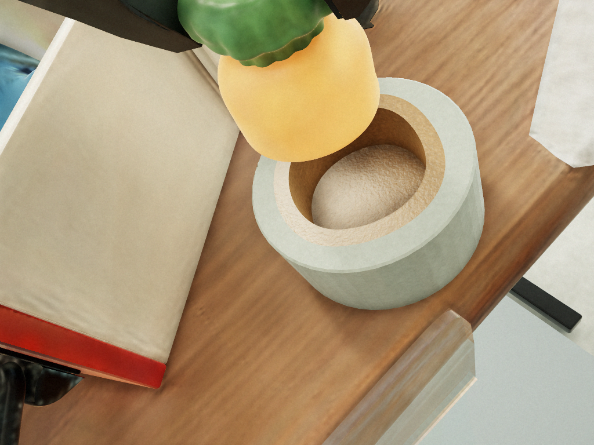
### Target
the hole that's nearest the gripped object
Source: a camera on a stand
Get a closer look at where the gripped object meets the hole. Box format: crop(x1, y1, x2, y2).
crop(160, 0, 530, 370)
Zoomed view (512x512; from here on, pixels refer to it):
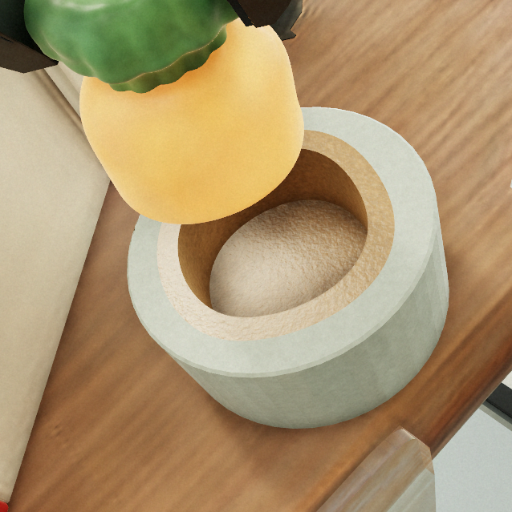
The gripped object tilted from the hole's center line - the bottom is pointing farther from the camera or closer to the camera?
Farther
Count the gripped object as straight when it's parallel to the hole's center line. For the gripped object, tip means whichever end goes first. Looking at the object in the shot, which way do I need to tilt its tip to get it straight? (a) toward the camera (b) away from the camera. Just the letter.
a
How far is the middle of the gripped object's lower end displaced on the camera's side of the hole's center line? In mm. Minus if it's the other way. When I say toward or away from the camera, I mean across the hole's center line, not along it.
-7.5
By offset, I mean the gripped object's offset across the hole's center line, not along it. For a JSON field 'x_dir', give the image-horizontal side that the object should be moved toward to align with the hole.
right
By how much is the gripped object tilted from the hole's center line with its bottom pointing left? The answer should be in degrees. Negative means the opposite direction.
3
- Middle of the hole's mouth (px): (267, 228)
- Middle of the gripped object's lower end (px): (204, 137)
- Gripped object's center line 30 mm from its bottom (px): (150, 16)
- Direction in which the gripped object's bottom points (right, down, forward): [0.29, 0.38, 0.88]
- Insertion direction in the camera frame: [0.38, 0.46, 0.80]
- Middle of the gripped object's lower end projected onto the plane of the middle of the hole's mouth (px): (244, 210)
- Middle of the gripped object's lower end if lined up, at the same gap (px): (229, 155)
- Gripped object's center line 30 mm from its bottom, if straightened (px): (132, 6)
